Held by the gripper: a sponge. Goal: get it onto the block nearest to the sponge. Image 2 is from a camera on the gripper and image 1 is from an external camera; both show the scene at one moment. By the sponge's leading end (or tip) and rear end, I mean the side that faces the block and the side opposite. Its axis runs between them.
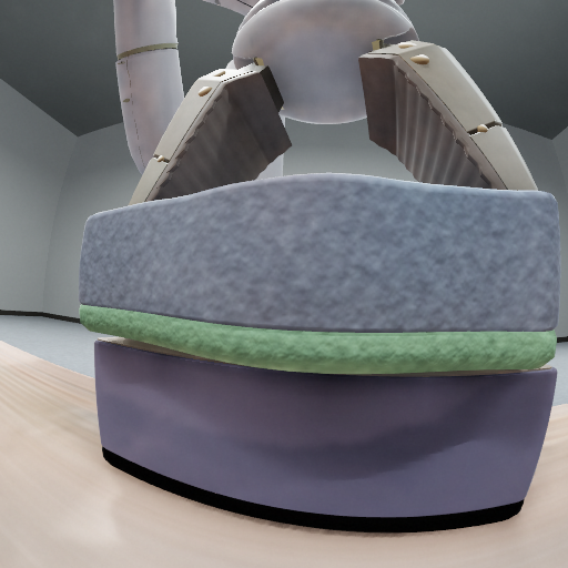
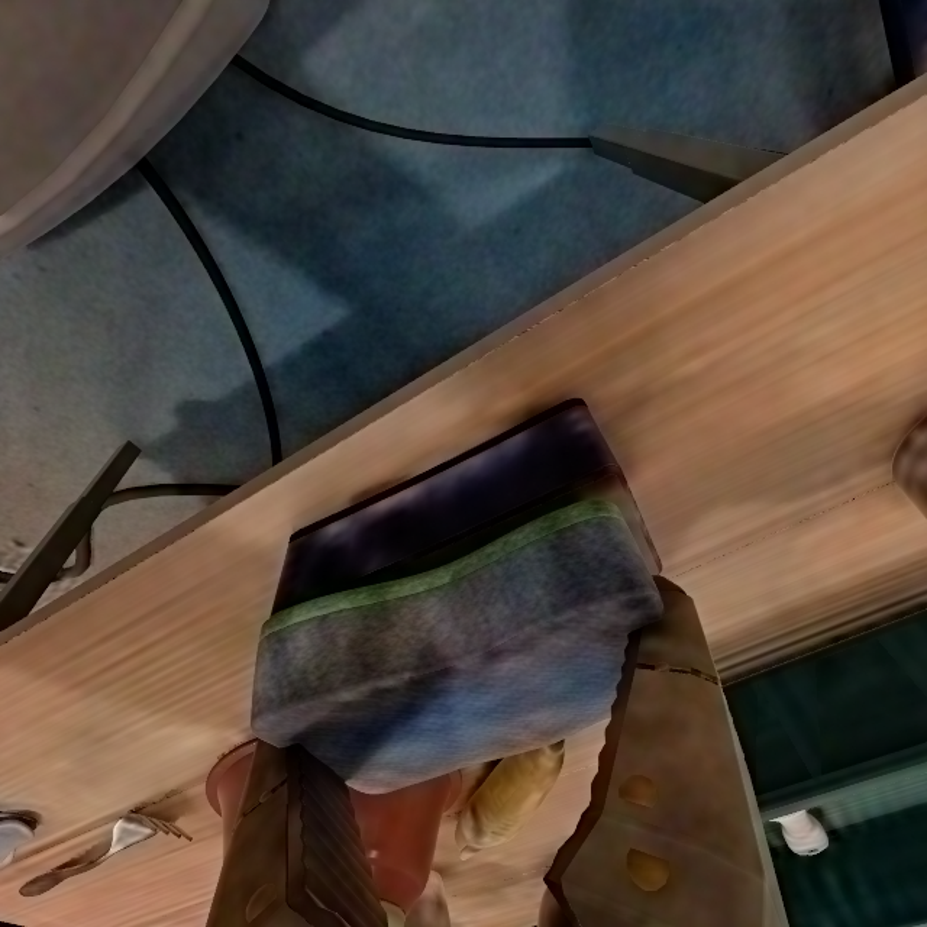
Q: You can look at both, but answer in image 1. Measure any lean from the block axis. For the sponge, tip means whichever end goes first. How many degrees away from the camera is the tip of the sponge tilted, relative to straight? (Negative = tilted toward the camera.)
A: 6°

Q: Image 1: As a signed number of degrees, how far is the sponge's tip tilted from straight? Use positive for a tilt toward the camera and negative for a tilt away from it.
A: -6°

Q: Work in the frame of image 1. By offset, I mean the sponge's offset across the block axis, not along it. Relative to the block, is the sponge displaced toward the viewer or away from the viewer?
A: Toward the viewer

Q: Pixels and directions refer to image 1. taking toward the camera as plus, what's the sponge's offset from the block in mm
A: +2 mm

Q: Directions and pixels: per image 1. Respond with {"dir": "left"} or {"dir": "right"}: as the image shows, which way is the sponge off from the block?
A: {"dir": "left"}

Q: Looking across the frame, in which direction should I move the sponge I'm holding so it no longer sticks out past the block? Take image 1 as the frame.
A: To the right.
